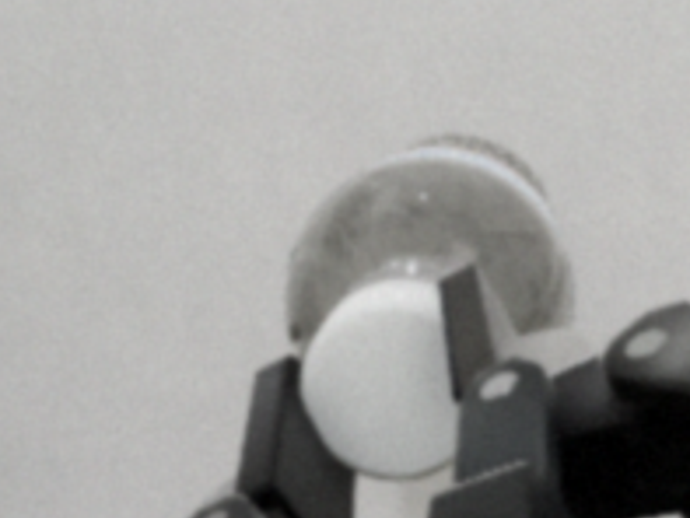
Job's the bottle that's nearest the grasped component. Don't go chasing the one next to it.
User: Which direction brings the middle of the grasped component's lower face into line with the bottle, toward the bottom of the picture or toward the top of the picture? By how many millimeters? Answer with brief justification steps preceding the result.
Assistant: Leading end at (402, 370), bottle at (412, 346)
Gap along the axis ≈ 26.1 mm
Pushed straight on, it lands at (415, 337)
Its miss has a component of 9.2 px toward the top of the picture
Scale that way ≈ 5.15 px/mm
Offset = 9.2 / 5.15 = 1.8 mm
Final answer: 1.8 mm down
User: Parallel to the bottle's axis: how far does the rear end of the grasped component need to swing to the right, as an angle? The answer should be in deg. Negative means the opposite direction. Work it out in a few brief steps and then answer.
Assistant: Leading end at (402, 370)
10 mm back along its center line: (396, 385)
If it were straight, that would be at (396, 385)
The difference has a component of 0.2 px to the left
At about 6.29 px/mm, that's 0.2 / 6.29 = 0.0 mm
Its rear end leans asin(0.0 / 10) = 0° that way
Final answer: 0
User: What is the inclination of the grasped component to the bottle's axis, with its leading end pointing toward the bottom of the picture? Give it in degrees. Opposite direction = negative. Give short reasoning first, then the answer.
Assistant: Leading end at (402, 370)
10 mm back along its center line: (396, 385)
If it were straight, that would be at (396, 385)
The difference has a component of 0.4 px toward the bottom of the picture
At about 6.1 px/mm, that's 0.4 / 6.1 = 0.1 mm
Its rear end leans asin(0.1 / 10) = 1° that way, so its leading end points toward the top of the picture
Final answer: -1
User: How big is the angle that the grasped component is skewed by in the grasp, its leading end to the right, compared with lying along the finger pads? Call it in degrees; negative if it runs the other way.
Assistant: -2
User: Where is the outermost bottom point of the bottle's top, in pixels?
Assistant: (412, 428)
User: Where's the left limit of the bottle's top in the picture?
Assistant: (327, 345)
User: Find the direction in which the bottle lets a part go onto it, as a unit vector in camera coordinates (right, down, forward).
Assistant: [0.05, -0.24, 0.97]
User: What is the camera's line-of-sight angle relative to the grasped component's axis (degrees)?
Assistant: 15
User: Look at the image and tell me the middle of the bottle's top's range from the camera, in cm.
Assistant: 21.6 cm
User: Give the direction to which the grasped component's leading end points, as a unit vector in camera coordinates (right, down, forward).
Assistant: [0.05, -0.24, 0.97]
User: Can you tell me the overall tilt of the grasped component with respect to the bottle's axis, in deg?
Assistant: 0
